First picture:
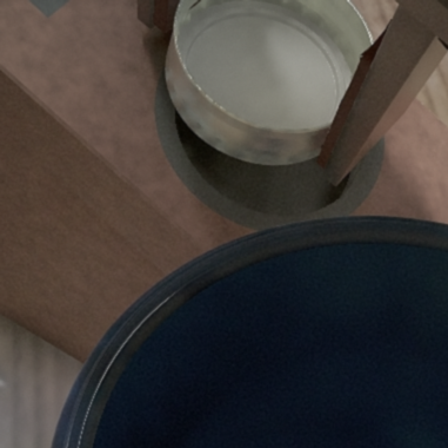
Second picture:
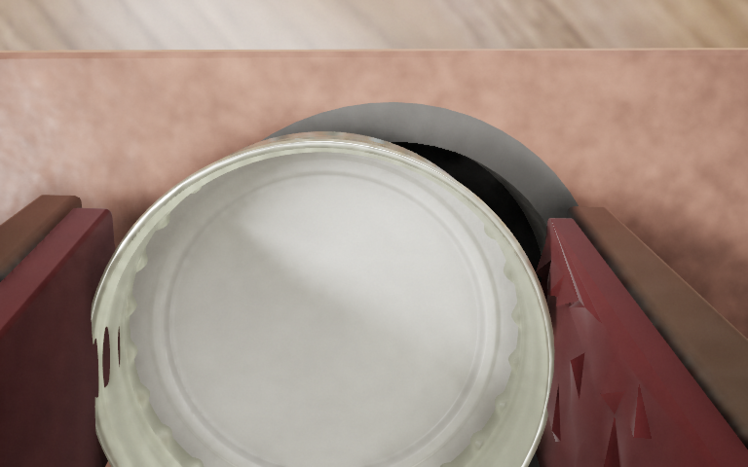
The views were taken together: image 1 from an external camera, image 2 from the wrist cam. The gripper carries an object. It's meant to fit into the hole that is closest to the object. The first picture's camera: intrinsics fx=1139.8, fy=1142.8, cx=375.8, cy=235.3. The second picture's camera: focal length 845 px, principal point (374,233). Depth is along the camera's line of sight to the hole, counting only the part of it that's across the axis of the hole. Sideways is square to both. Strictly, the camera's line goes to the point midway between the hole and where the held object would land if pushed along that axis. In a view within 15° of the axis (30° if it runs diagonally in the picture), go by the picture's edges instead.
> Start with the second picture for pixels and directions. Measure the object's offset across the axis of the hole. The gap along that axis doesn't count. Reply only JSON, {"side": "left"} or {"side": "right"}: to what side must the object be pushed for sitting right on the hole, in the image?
{"side": "right"}

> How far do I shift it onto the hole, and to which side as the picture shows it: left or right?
5.5 mm to the right

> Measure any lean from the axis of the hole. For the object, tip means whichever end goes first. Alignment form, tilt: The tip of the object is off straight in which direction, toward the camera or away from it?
The tip is off straight by 4° away from the camera.

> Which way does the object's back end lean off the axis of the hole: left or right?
Left

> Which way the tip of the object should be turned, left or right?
It should be turned to the left.

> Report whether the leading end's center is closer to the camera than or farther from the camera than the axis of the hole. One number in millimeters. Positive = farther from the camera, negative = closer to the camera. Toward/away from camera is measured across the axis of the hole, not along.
-4.6

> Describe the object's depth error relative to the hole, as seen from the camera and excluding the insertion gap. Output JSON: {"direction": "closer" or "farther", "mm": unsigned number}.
{"direction": "closer", "mm": 4.6}
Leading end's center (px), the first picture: (261,82)
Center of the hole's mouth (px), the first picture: (273,121)
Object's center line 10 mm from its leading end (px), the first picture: (273,53)
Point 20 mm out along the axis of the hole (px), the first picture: (307,74)
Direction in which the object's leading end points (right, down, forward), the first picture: [-0.31, 0.44, 0.84]
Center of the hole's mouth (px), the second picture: (388,333)
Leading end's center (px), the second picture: (325,325)
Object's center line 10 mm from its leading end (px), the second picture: (322,360)
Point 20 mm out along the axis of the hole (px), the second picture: (428,416)
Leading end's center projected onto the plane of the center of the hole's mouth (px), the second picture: (322,313)
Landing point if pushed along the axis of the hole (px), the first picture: (256,90)

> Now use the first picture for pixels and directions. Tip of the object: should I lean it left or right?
Left.

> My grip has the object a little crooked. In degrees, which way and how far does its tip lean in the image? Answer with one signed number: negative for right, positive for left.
-6°

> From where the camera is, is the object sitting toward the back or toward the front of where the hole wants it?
back

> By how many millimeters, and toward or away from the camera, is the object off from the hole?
3.6 mm away from the camera.
